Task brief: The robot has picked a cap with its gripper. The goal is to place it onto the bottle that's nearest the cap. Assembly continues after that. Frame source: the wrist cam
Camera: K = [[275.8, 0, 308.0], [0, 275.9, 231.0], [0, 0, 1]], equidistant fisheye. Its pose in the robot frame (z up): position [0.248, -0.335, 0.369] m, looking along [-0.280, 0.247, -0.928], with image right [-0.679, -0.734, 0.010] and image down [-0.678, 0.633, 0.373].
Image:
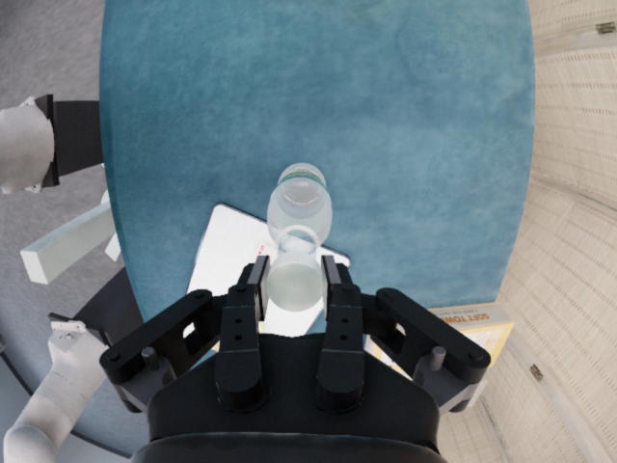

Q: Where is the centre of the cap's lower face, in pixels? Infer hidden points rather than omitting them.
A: (295,274)
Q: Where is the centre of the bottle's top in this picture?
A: (296,258)
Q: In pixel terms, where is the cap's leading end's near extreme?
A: (297,250)
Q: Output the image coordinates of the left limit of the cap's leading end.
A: (269,272)
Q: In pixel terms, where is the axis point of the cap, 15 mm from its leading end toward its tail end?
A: (295,287)
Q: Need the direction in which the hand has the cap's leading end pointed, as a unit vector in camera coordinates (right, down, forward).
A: [-0.02, -0.32, 0.95]
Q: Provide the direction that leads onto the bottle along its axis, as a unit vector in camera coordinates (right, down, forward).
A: [-0.01, -0.37, 0.93]
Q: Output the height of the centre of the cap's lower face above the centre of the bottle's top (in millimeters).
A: 13.9 mm
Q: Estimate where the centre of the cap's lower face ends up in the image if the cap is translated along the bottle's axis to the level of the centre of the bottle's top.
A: (296,263)
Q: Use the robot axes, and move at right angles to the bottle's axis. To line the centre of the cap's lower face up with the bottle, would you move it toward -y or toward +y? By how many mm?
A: -y, 2.6 mm
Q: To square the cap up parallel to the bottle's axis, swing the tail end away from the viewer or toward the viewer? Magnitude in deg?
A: away, 3 degrees
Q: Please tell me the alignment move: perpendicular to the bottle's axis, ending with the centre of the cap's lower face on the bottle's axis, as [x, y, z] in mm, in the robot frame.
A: [2.7, -2.6, 0.0]
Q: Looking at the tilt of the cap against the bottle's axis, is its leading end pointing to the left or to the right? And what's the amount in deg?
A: 0 degrees
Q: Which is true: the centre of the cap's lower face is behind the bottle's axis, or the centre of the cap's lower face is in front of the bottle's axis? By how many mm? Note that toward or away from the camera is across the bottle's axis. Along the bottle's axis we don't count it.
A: behind, 3.7 mm
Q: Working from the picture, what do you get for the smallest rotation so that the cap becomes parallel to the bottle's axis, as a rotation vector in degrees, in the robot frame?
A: [-3, -2, 0]
